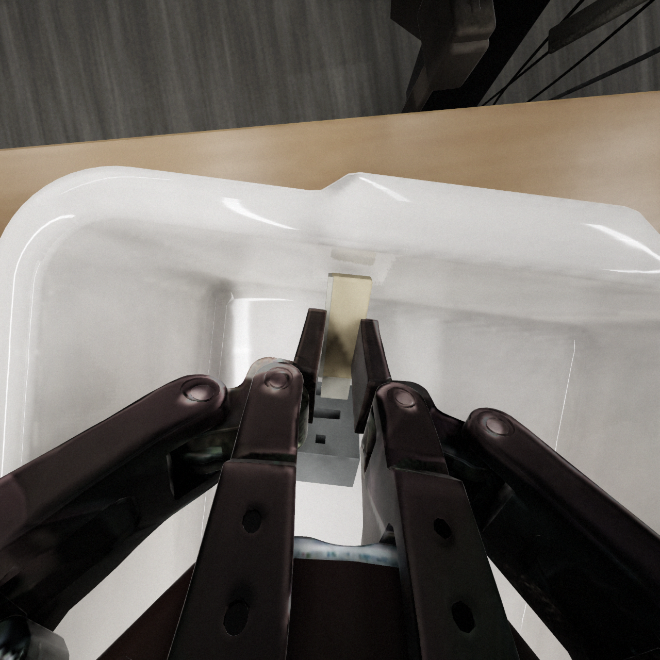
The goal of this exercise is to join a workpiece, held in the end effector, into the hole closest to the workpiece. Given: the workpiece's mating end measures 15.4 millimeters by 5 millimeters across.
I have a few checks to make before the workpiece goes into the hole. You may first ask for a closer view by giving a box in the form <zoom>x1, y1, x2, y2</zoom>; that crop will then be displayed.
<zoom>200, 220, 410, 430</zoom>
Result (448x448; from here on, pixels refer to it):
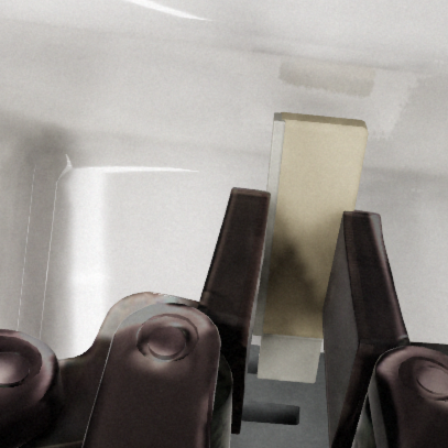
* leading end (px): (286, 376)
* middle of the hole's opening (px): (262, 412)
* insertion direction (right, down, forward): [-0.10, 0.83, 0.55]
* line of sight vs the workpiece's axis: 47 degrees
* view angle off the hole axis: 40 degrees
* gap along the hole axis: 14.4 mm
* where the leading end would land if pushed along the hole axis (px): (279, 422)

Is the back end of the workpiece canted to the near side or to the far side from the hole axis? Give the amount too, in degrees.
far side, 3 degrees

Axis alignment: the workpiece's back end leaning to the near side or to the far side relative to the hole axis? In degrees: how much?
far side, 3 degrees

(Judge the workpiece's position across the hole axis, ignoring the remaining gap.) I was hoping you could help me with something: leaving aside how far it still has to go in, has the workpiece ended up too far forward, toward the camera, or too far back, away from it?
forward

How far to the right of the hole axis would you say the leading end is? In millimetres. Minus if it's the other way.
3.8

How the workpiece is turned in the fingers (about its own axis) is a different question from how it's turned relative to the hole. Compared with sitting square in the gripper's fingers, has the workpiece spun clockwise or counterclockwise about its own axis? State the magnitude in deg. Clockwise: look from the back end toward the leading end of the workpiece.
0 degrees
